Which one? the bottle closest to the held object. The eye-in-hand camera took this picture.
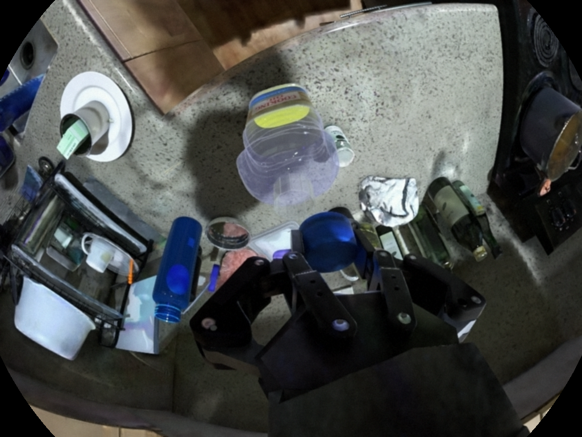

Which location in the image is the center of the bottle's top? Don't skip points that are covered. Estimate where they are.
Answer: (294, 205)
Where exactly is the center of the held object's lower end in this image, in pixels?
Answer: (324, 229)
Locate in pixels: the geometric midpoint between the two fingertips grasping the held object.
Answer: (325, 240)
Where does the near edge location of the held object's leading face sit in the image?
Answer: (322, 211)
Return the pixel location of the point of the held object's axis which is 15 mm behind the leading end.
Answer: (327, 245)
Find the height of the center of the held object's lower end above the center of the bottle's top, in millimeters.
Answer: 28
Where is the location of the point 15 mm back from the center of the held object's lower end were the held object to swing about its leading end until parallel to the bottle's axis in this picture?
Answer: (327, 245)
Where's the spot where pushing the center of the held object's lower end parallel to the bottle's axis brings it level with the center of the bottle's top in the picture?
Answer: (319, 204)
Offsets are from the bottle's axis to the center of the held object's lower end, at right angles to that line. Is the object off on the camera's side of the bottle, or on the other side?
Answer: the other side
